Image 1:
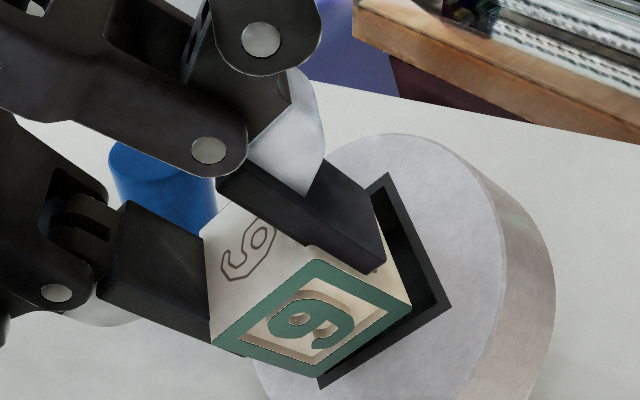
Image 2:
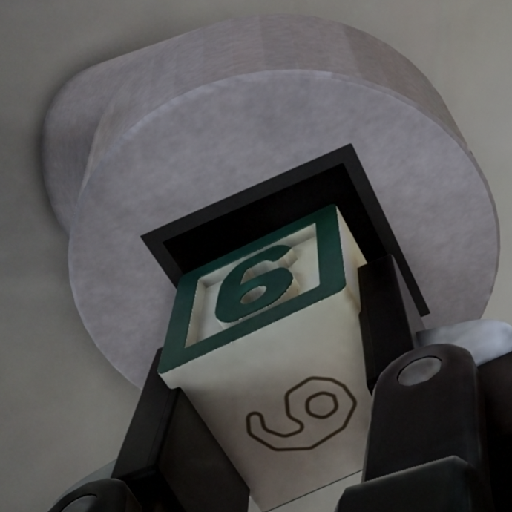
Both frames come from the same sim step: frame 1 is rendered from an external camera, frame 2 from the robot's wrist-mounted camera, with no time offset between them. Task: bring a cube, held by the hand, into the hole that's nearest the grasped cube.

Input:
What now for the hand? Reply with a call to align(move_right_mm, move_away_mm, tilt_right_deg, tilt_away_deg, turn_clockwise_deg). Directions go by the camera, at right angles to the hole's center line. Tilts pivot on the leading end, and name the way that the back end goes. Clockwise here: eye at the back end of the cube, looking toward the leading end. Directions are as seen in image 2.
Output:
align(0.2, -3.9, 3, 7, 2)
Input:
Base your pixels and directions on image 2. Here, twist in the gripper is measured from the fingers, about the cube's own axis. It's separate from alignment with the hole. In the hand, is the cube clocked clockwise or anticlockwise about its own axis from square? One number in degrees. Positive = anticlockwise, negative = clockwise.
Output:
2
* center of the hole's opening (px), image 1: (355,277)
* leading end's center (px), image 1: (345,290)
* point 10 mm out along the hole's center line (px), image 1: (328,268)
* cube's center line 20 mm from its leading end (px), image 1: (284,260)
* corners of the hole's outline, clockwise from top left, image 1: (289,257), (383,185), (437,302), (324,374)
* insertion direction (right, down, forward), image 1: [0.64, 0.31, 0.70]
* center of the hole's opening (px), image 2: (294,277)
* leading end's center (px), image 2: (297,308)
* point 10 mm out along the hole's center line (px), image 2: (299,310)
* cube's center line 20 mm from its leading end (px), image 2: (300,371)
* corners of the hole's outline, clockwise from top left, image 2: (160,241), (343,162), (413,308), (252,376)
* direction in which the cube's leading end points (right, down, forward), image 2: [-0.12, -0.49, 0.86]
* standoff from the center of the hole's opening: 4 mm
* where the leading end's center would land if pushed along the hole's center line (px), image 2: (296,295)
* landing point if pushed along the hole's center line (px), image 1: (355,293)
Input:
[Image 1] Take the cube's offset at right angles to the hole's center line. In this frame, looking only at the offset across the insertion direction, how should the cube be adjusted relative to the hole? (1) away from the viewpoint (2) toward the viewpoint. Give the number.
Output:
1
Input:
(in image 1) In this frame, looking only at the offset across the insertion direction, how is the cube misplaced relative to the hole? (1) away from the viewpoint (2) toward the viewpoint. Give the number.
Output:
2
